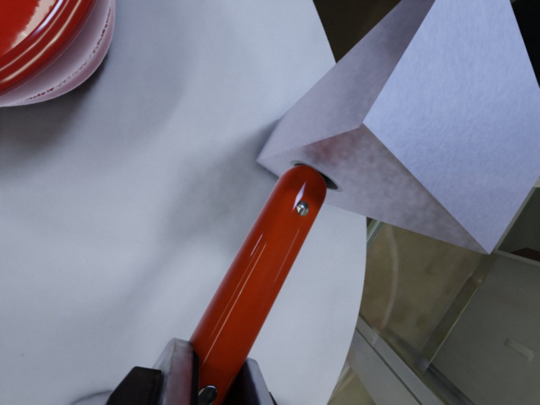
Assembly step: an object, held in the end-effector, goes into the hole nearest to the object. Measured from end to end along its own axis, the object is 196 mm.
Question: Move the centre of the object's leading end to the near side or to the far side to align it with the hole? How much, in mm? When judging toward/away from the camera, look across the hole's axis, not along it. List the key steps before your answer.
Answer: Leading end at [311, 171], hole at [315, 176]
Gap along the axis ≈ 3.3 mm
Pushed straight in, it lands at [315, 163]
Its miss has a component of 11.4 px to the near side
Scale that way ≈ 0.69 px/mm
Offset = 11.4 / 0.69 = 16.5 mm
Answer: Far side, 16.5 mm
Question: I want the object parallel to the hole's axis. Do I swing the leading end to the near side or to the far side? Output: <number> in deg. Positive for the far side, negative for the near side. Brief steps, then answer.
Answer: If it were straight, the object would be seen about 74° from end-on
It's seen about 58° from end-on
Its rear end leans 74 - 58 = 16° to the near side, so its leading end points to the far side
Answer: -16
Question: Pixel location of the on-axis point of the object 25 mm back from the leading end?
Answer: [279, 229]
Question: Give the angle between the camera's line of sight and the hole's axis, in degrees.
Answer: 75 deg
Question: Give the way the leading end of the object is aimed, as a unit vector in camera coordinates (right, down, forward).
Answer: [0.49, -0.83, 0.27]
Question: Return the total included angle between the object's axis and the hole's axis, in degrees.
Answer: 17 deg
